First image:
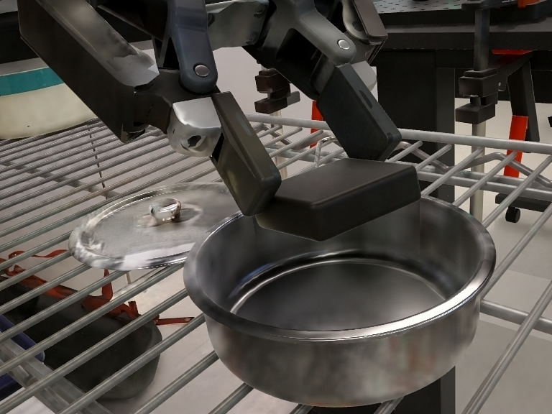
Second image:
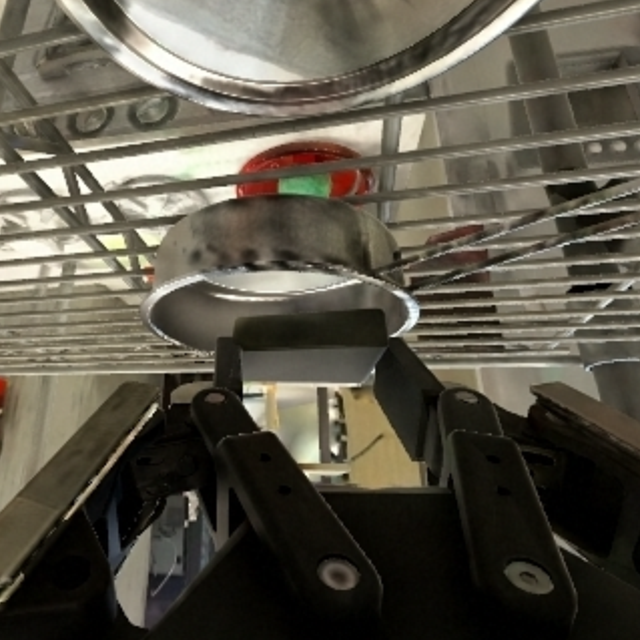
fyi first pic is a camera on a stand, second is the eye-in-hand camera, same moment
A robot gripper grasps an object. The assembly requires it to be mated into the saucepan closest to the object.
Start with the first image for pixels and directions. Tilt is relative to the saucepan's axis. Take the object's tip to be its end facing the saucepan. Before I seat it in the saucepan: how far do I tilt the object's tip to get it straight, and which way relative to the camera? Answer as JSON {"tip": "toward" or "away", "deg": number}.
{"tip": "away", "deg": 6}

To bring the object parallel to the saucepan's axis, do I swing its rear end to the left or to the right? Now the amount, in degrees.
2 deg right

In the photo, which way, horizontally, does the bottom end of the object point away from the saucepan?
Right

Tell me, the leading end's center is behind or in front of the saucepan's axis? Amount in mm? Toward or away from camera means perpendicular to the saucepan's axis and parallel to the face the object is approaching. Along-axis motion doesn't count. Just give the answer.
12.7 mm behind

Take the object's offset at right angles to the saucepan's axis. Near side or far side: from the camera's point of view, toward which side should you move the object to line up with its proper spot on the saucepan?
Near side

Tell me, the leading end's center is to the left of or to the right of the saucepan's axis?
right

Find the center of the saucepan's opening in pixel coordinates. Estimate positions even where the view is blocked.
(333, 244)

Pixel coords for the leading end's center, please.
(340, 215)

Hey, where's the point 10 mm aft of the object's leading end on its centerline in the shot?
(336, 187)

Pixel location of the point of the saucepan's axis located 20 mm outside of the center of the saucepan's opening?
(328, 188)

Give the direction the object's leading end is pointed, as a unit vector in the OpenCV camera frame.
[0.15, 0.94, 0.30]

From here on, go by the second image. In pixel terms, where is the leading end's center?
(306, 329)

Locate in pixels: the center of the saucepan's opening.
(274, 325)

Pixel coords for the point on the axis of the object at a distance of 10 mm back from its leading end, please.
(309, 356)

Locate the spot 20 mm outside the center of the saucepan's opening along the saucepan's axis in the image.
(274, 378)

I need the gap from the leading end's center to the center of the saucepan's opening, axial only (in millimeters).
4.1

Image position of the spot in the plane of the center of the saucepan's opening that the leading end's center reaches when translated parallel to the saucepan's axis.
(306, 318)

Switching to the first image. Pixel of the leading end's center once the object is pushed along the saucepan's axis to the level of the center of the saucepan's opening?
(341, 226)

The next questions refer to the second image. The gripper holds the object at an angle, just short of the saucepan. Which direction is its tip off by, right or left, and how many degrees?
Left, 3 degrees

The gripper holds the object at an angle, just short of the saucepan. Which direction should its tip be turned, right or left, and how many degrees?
Right, 3 degrees
